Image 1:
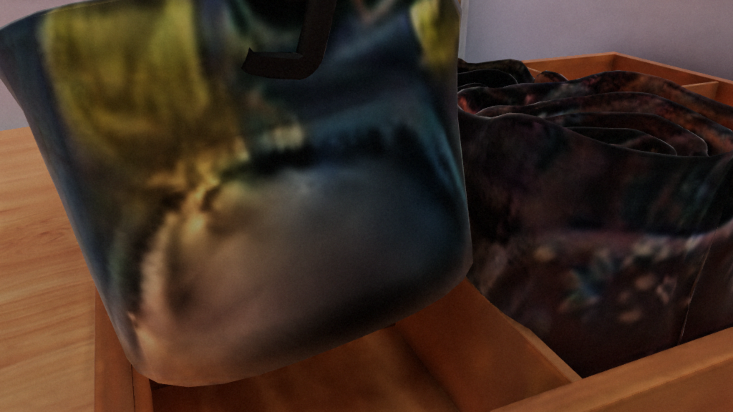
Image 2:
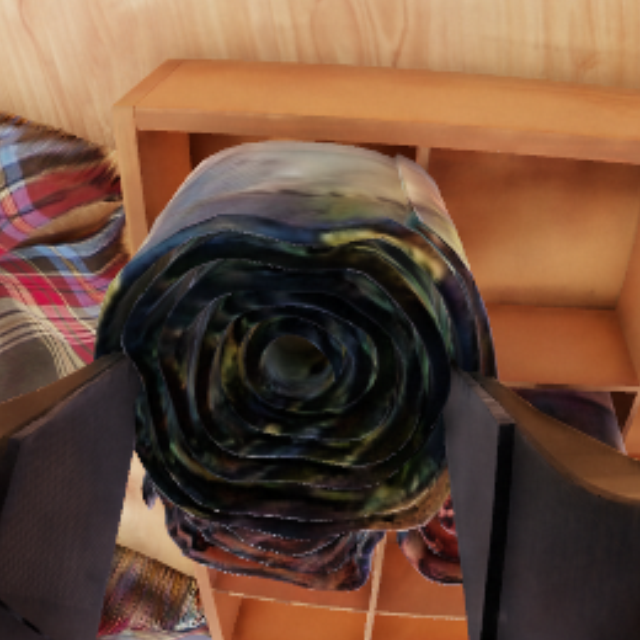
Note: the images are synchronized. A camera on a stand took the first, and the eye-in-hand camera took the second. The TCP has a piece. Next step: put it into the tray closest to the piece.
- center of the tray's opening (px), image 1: (317, 317)
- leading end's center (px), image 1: (288, 257)
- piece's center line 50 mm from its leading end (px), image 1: (233, 47)
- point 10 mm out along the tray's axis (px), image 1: (315, 281)
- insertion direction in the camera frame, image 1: [0.00, 0.90, 0.44]
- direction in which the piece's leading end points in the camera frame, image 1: [0.17, 0.90, 0.40]
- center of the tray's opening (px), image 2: (275, 261)
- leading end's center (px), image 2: (309, 276)
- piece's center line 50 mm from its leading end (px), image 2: (298, 374)
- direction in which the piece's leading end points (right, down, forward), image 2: [0.04, -0.33, 0.94]
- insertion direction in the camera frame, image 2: [0.14, -0.46, 0.88]
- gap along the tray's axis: 10 mm
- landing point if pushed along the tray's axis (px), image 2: (315, 256)
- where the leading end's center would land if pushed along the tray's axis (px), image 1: (291, 292)
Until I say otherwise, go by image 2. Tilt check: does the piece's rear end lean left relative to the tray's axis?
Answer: no
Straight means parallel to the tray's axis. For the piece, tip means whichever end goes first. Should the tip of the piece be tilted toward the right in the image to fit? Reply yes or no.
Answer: yes
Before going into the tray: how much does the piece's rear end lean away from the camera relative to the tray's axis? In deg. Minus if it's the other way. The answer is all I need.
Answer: -10
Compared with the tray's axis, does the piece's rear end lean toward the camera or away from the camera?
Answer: toward
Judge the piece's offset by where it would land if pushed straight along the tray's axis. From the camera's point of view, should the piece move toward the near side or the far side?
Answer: Toward the far side.
